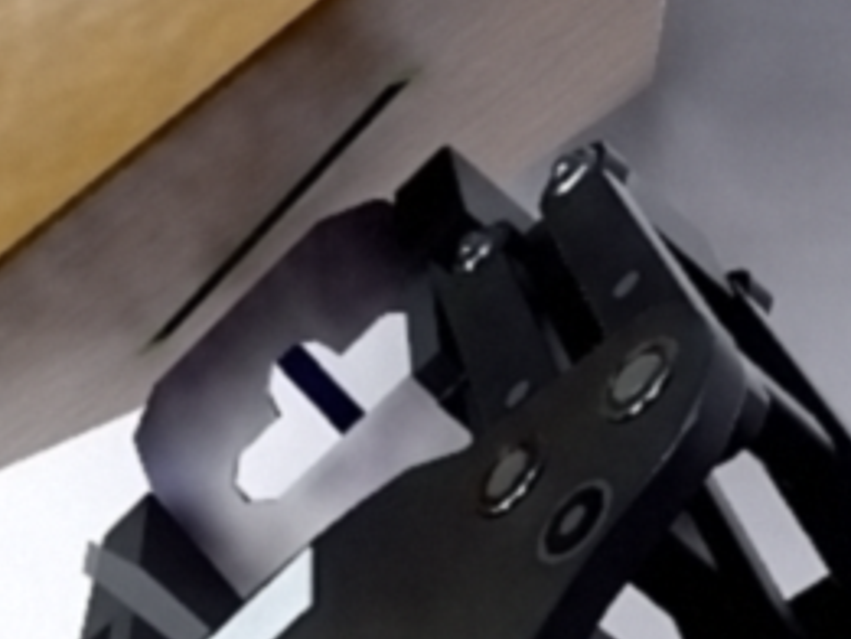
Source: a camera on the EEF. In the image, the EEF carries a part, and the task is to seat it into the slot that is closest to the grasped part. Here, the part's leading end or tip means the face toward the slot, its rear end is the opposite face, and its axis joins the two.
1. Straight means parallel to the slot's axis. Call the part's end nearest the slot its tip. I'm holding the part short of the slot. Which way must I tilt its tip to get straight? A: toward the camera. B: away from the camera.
B
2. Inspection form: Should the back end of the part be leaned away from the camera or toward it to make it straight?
The back end should be leaned 3.0° toward the camera.
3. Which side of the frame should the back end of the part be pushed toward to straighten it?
Left
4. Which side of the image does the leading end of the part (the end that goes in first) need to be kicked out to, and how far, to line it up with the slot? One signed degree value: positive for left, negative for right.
-5.8°
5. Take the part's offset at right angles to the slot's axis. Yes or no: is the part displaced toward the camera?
No
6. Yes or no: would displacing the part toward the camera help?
Yes
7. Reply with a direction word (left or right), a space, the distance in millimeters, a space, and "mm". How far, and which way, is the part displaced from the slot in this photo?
left 7.2 mm
